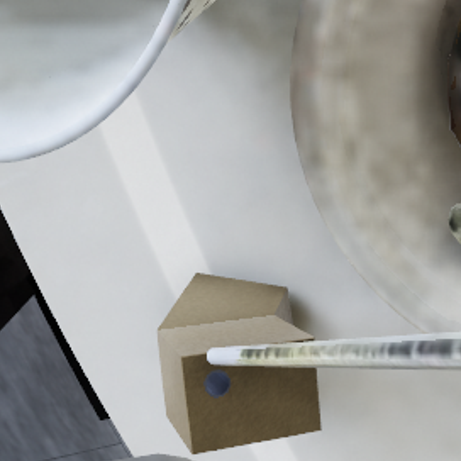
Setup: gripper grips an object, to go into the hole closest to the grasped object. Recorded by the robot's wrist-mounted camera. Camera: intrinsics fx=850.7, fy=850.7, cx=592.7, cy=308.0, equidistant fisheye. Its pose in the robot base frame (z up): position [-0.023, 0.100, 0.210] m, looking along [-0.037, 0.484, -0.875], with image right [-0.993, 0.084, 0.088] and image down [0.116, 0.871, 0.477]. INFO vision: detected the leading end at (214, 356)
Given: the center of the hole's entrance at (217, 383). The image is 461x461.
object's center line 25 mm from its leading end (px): (243, 355)
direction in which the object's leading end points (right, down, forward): [-0.66, 0.05, 0.75]
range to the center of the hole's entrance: 23.0 cm
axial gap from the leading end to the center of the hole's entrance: 3 mm
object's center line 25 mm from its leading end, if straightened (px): (239, 378)
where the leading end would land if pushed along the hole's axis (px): (212, 353)
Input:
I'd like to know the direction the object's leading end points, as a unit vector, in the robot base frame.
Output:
[0.63, 0.35, -0.69]
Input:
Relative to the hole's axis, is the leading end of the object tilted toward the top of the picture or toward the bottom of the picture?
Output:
down
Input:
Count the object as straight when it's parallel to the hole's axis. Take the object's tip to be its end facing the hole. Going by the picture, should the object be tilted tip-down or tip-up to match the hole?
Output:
tip-up
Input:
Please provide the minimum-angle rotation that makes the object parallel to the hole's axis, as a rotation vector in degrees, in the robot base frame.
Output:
[-9, 7, -5]
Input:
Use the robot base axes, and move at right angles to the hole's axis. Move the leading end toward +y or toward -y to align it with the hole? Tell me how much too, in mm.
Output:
8 mm +y
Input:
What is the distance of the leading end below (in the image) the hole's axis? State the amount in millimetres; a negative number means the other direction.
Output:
-8
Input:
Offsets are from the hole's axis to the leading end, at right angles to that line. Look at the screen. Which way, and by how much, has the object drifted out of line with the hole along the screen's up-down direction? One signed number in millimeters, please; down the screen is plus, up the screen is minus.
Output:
-8 mm
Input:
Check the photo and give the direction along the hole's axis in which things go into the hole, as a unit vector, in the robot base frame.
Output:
[0.57, 0.18, -0.80]
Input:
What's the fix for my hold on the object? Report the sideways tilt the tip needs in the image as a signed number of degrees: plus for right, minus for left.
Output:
4°
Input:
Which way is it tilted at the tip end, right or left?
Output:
left
